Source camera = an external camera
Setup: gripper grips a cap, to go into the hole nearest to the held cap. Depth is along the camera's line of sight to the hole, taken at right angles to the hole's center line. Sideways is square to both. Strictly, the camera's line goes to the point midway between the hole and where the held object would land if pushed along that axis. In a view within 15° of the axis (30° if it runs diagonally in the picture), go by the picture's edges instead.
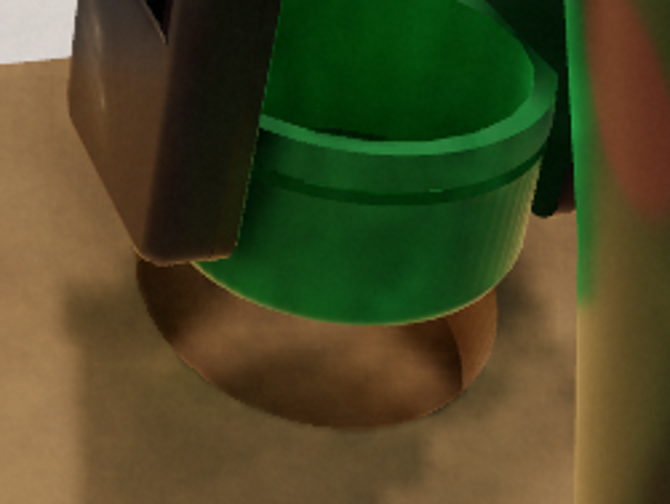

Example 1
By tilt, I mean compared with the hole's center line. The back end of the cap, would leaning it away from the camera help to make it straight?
No

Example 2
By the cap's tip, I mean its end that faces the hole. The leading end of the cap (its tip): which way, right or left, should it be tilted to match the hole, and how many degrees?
Left, 10°
